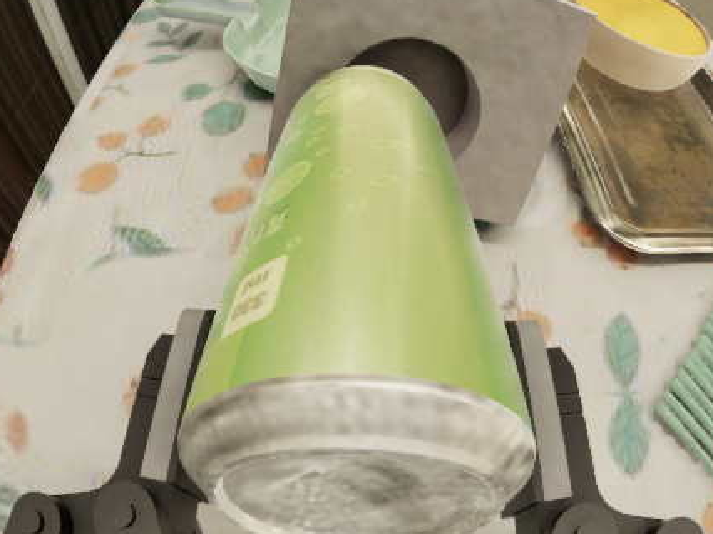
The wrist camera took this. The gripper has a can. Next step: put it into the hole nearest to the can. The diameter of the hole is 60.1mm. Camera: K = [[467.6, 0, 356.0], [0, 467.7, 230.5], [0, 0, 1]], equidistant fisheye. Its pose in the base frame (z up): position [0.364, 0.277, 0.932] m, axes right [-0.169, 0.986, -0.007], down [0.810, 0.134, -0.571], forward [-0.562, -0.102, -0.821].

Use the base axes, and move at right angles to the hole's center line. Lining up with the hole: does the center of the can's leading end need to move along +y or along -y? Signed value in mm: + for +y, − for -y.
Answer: 16.6

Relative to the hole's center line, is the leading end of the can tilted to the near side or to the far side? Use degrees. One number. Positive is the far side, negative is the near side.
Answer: -1

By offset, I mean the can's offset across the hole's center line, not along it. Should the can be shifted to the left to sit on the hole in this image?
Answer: No

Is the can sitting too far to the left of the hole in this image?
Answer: Yes

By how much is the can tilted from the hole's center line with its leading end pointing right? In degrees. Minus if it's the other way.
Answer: 1

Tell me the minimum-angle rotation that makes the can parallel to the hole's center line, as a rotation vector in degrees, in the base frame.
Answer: [0, -1, 1]

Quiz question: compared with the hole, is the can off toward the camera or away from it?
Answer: Away from it

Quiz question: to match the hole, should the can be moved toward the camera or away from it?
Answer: Toward it

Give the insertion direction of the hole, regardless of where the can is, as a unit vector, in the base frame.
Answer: [-0.92, -0.14, -0.37]

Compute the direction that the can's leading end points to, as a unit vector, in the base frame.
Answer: [-0.93, -0.13, -0.35]

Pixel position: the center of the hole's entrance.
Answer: [407, 111]

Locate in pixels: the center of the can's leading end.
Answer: [363, 134]

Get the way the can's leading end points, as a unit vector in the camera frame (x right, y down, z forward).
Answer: [0.03, -0.57, 0.82]

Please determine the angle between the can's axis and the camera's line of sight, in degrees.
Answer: 23

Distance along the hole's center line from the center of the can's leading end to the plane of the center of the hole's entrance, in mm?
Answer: 6.1 mm

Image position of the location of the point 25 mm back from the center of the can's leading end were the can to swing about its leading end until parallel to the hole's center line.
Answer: [362, 160]

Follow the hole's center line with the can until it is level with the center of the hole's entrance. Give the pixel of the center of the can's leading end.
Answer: [363, 128]

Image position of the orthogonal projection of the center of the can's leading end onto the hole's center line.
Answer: [408, 116]
